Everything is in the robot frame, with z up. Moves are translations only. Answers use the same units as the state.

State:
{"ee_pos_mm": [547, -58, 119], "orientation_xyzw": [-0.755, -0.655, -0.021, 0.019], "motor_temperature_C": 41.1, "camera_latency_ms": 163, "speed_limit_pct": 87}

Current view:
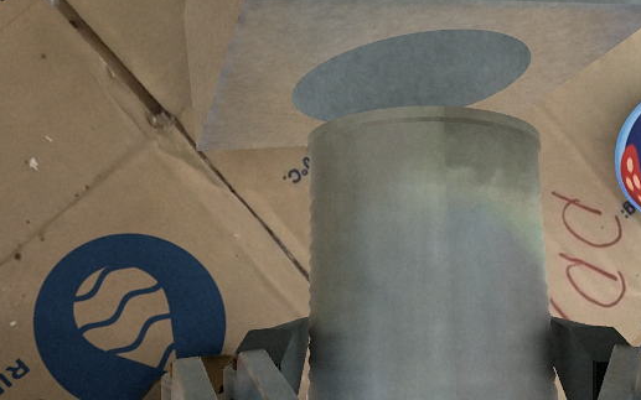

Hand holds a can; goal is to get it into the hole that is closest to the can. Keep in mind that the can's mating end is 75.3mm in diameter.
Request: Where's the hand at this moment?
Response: [547, -58, 119]
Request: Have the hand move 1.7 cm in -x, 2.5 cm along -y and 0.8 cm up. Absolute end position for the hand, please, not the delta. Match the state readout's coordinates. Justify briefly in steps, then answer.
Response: Now at [547, -58, 119]
Move by [-17, -25, 8]
x: 547 - 17 = 530
y: -58 - 25 = -83
z: 119 + 8 = 127
So: [530, -83, 127]
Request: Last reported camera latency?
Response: 163 ms
